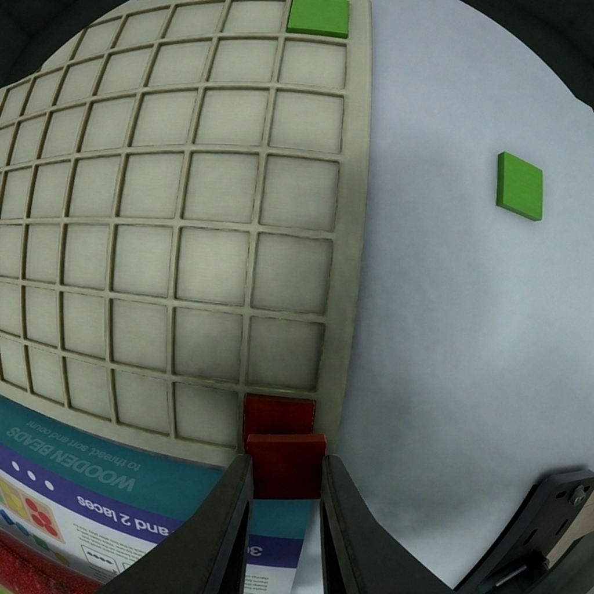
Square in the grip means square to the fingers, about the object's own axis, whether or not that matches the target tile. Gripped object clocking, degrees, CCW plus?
+2°
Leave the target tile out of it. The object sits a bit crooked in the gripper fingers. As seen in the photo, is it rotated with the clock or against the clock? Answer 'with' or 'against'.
against
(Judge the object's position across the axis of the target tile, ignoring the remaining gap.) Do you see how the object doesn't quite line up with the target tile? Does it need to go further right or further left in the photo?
It needs to go further left.
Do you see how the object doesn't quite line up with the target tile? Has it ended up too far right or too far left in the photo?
It's ended up too far right.
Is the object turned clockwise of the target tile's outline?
No.
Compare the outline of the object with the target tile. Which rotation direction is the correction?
Clockwise
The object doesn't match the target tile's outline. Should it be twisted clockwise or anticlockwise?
clockwise
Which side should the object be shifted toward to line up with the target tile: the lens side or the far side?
the lens side
